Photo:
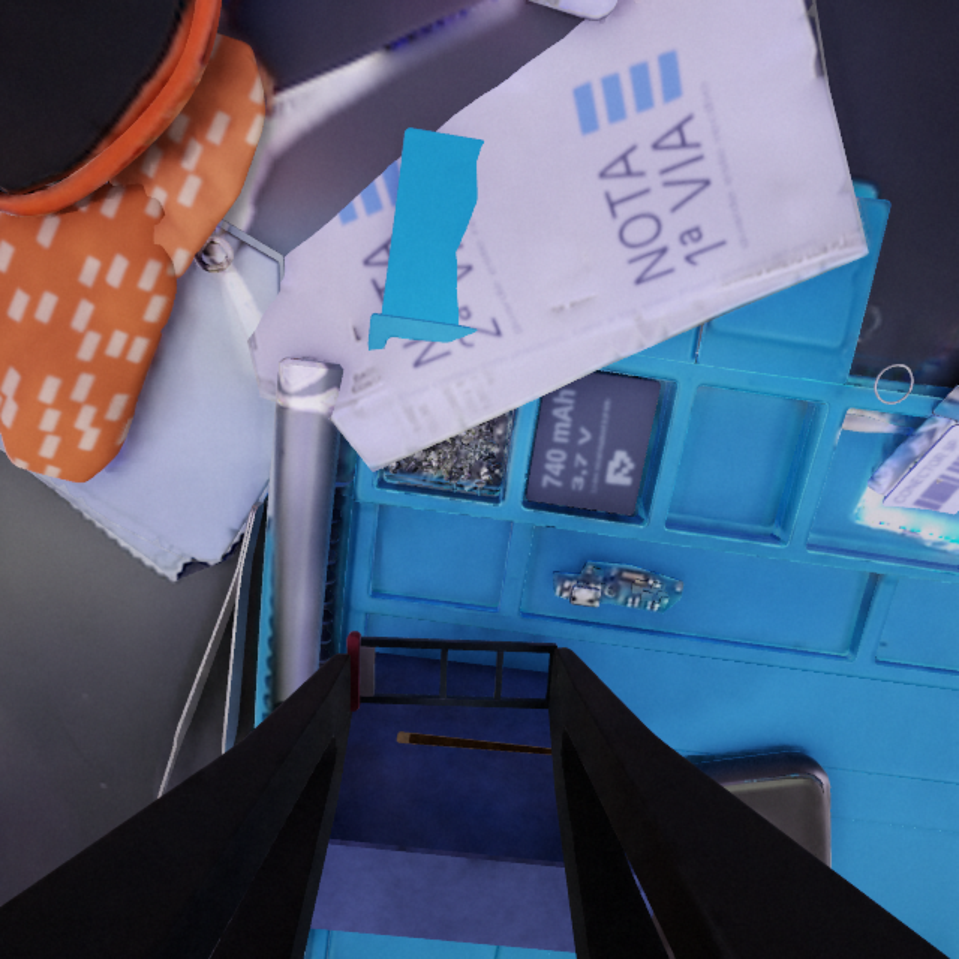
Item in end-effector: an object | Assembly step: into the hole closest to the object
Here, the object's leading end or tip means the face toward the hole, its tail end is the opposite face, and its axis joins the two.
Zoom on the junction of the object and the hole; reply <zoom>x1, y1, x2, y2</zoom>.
<zoom>90, 429, 620, 959</zoom>
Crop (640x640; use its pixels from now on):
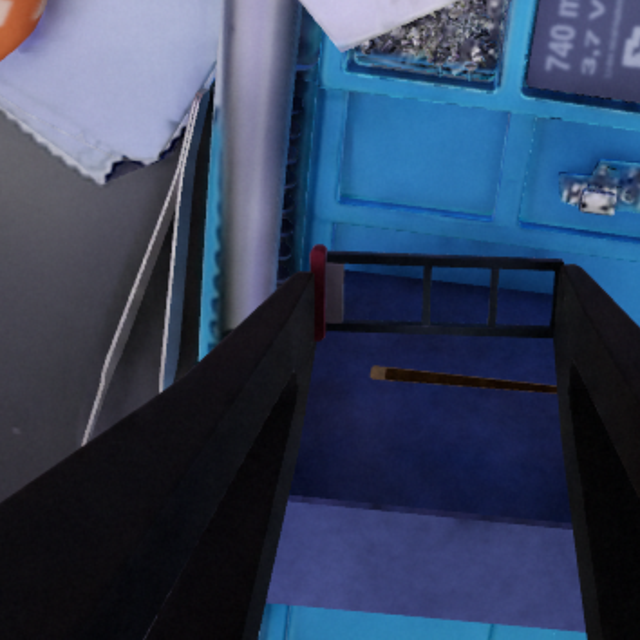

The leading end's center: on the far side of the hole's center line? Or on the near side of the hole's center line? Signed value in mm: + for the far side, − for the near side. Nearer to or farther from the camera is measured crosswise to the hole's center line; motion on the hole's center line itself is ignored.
-23

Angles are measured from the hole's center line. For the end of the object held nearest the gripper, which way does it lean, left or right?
left

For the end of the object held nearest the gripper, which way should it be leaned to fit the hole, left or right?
right

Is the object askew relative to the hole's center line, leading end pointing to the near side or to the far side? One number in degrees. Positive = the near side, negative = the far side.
+1

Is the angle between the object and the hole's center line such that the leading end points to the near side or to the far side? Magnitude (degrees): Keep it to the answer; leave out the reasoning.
Near side, 1°

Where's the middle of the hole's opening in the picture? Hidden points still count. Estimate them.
(485, 384)

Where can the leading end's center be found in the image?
(434, 341)

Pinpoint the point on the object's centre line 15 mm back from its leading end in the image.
(438, 258)

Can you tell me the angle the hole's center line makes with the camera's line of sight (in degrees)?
52°

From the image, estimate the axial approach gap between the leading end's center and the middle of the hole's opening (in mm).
25 mm

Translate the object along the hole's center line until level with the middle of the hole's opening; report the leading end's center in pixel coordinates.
(416, 464)

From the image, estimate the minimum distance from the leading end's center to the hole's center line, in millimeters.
26 mm
